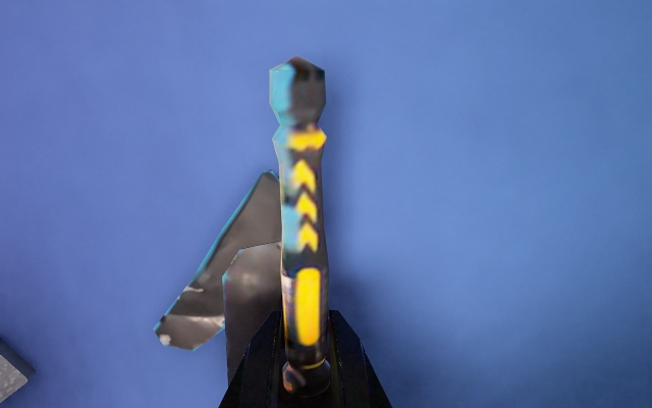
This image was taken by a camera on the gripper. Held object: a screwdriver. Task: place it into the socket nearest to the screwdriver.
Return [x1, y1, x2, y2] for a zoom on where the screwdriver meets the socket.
[140, 148, 400, 408]
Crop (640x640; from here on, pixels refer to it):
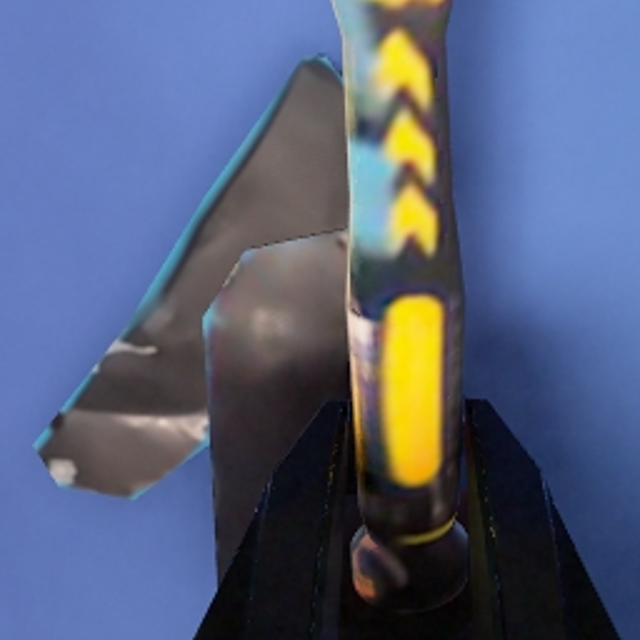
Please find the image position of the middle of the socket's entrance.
[411, 596]
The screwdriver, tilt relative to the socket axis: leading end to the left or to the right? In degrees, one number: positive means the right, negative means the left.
-1
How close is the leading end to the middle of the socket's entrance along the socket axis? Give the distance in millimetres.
1 mm
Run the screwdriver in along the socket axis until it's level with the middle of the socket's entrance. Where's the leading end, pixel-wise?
[410, 580]
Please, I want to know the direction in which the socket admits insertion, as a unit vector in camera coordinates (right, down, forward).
[0.02, 0.89, 0.45]
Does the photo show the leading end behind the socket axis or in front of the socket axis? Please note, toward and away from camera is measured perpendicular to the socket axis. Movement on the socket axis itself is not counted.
Behind
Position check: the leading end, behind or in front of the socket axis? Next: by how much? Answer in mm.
3 mm behind
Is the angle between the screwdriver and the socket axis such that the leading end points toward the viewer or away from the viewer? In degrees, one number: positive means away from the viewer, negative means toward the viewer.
-2
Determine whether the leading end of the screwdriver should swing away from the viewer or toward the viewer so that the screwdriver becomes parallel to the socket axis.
Away
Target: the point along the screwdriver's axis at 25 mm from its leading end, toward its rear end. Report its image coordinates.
[407, 457]
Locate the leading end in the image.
[410, 575]
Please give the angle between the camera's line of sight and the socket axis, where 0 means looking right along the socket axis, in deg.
36
